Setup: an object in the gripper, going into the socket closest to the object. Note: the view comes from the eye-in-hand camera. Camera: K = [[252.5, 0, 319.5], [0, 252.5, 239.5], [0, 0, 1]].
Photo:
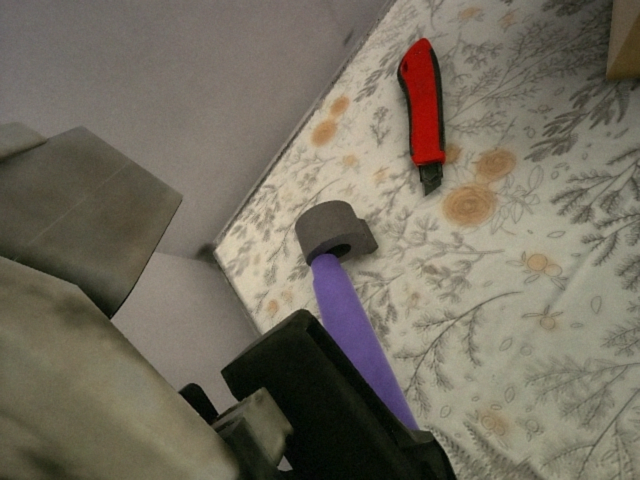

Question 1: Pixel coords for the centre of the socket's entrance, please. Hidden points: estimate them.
(337, 252)
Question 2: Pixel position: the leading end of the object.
(324, 263)
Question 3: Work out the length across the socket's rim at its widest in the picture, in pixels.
30
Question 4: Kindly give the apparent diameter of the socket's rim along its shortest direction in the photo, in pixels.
12
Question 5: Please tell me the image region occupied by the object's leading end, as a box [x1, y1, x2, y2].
[310, 252, 337, 273]
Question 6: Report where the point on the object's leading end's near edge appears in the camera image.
(320, 254)
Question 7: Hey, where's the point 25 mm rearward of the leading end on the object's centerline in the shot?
(332, 284)
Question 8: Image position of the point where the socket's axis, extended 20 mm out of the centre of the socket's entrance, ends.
(345, 272)
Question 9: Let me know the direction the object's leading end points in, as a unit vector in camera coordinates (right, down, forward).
[-0.24, -0.62, 0.75]
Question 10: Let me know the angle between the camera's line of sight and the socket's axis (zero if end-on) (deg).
66
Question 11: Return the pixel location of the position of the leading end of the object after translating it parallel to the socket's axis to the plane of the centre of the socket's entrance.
(322, 258)
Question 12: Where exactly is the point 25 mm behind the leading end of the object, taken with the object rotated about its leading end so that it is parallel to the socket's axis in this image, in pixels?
(334, 289)
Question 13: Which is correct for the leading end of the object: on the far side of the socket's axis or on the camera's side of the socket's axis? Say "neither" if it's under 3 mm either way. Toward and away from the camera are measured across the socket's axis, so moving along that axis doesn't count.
neither
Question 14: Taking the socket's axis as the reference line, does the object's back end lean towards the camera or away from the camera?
towards
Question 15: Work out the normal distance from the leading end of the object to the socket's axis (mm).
14.4
